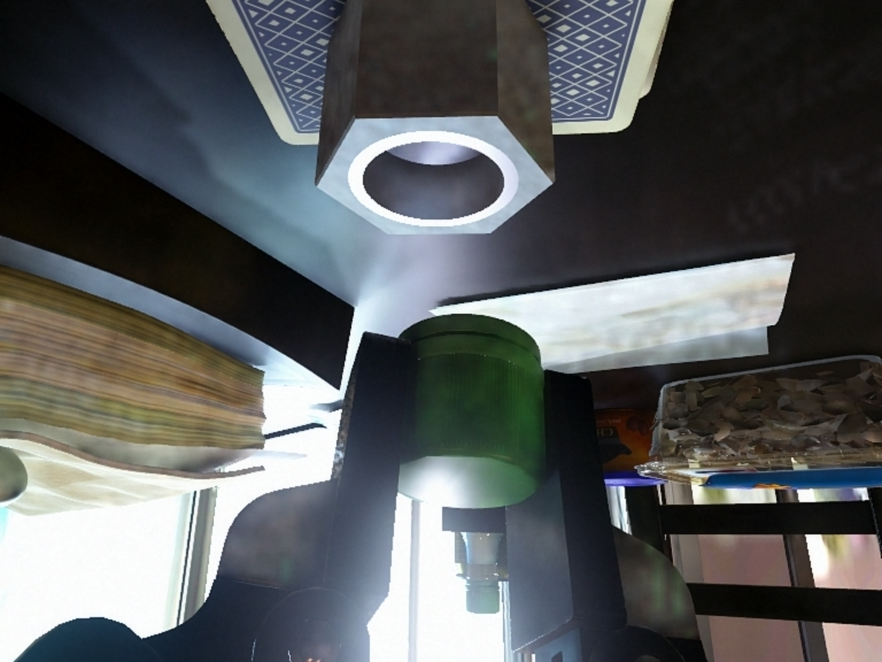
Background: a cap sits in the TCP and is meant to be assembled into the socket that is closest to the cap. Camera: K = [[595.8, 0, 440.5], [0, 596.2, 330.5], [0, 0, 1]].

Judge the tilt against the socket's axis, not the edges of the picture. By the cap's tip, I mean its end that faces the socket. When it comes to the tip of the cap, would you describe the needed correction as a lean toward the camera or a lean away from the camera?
Toward
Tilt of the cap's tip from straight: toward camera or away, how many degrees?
Away, 15°
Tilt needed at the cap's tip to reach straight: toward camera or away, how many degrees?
Toward, 15°
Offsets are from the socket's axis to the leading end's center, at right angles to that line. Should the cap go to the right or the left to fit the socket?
It should go to the left.
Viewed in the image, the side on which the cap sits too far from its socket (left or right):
Right
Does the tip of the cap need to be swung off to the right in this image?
No.
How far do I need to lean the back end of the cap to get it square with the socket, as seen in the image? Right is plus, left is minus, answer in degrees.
2°
